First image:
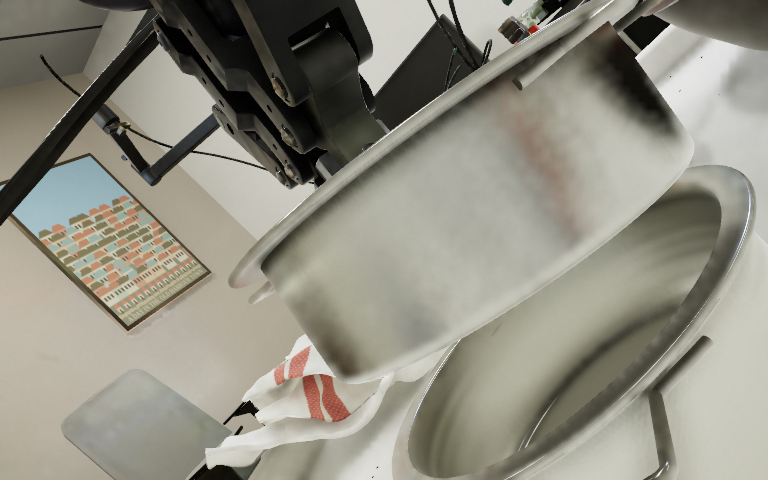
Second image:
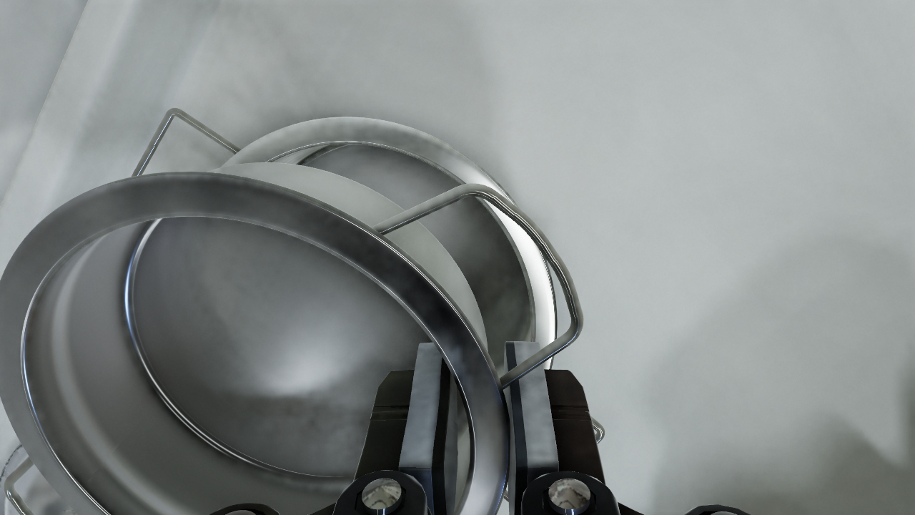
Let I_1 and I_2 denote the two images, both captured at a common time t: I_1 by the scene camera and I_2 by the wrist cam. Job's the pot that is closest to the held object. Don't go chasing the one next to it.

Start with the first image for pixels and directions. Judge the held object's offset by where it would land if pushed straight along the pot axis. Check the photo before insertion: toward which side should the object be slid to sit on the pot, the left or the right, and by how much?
The left, 2 mm
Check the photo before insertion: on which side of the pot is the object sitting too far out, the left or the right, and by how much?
The right, 2 mm
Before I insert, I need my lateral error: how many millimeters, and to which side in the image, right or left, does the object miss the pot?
2 mm, right
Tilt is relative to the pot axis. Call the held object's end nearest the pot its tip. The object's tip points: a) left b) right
a
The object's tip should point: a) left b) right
b
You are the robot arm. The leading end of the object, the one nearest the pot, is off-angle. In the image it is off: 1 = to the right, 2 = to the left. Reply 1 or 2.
2
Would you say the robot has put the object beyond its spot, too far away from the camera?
No
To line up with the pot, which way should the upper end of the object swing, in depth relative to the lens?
Toward the lens
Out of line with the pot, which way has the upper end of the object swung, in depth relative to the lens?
Away from the lens
